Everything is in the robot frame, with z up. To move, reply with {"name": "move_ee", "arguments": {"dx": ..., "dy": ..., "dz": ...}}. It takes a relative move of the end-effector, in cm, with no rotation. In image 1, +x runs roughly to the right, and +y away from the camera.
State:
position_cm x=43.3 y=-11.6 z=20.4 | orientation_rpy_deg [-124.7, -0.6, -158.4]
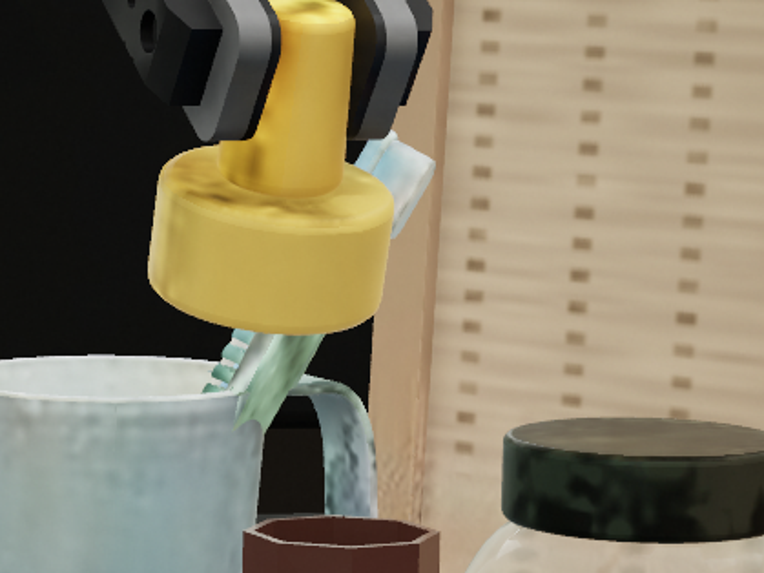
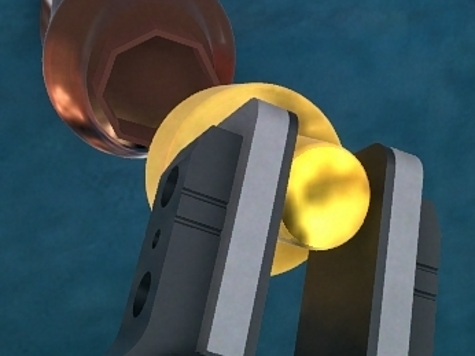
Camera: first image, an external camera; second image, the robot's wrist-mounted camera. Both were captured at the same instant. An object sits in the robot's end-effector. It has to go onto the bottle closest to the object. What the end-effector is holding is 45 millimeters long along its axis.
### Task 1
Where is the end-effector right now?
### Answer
x=43.3 y=-11.6 z=20.4
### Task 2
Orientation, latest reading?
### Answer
[-124.7, -0.6, -158.4]
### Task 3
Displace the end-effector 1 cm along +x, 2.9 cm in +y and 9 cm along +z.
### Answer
{"name": "move_ee", "arguments": {"dx": 1.0, "dy": 2.9, "dz": 9.0}}
